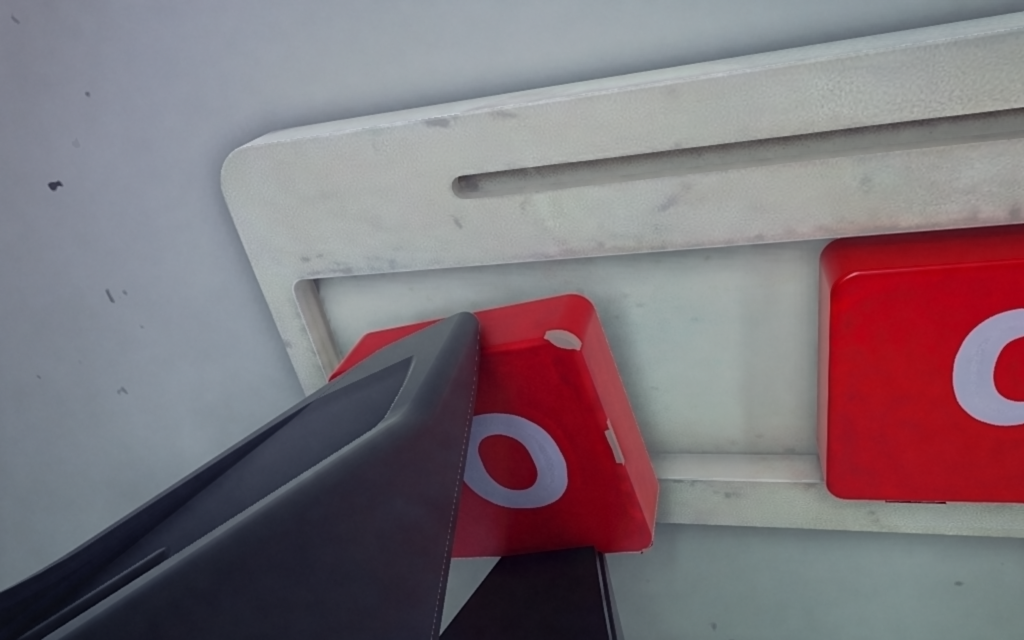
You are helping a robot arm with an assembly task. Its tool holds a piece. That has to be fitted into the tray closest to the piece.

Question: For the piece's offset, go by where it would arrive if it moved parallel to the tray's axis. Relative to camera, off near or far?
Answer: Far
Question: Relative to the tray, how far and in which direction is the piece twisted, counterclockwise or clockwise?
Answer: It's twisted 9° counterclockwise.
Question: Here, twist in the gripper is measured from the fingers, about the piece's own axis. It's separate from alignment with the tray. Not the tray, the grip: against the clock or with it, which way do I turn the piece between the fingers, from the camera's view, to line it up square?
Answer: against
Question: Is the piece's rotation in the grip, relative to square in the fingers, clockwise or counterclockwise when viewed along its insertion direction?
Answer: Clockwise
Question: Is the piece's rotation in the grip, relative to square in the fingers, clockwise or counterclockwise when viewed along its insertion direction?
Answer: Clockwise
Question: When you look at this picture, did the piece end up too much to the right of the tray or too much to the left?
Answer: left
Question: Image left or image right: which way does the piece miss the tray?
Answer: Image left
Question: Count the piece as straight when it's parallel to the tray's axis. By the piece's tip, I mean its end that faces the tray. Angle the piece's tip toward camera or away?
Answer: away
